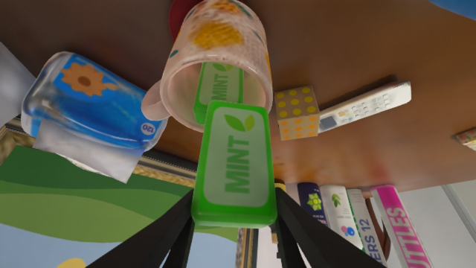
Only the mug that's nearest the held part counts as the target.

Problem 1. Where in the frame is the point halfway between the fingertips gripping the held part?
(235, 195)
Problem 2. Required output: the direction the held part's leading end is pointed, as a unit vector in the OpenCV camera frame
[0.03, -0.82, 0.57]
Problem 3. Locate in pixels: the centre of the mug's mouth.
(217, 106)
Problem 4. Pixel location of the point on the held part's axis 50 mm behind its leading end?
(234, 166)
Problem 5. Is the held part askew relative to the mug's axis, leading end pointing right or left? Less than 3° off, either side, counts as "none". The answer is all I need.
none
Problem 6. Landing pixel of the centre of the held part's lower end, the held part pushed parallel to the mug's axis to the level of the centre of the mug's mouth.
(237, 106)
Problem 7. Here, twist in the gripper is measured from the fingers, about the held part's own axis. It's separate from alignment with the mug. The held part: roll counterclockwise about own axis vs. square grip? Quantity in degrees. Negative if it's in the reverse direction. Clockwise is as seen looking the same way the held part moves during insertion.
-9
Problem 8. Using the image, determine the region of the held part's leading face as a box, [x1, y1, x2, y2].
[210, 98, 266, 122]
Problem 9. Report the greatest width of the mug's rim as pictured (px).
102 px
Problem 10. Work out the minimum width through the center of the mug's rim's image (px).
70 px
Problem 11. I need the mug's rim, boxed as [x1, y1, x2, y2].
[165, 62, 266, 133]
